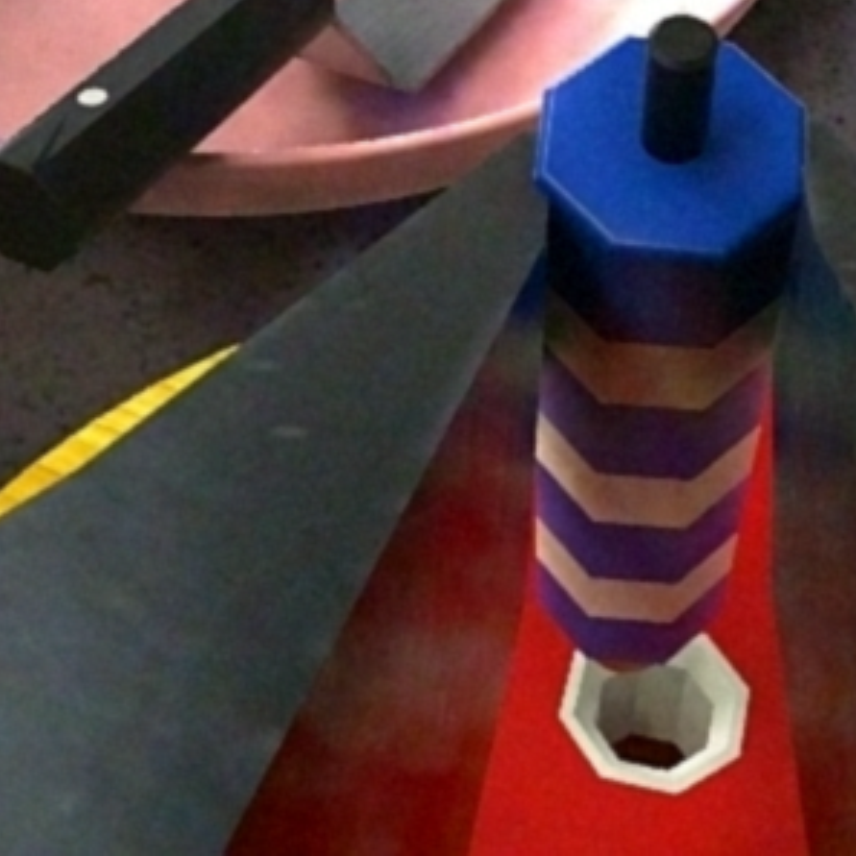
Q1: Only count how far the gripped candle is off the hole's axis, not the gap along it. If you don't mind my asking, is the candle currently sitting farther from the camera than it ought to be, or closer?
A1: closer
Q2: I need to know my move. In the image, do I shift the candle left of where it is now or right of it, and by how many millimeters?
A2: Right of it, 2.9 mm
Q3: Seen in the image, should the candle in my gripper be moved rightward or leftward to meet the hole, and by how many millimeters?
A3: Rightward, 2.9 mm
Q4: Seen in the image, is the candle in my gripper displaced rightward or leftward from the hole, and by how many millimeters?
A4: Leftward, 2.9 mm
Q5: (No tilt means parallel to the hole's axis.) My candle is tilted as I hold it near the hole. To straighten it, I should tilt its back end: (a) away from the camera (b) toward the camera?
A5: a
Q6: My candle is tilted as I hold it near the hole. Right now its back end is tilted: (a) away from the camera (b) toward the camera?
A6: b
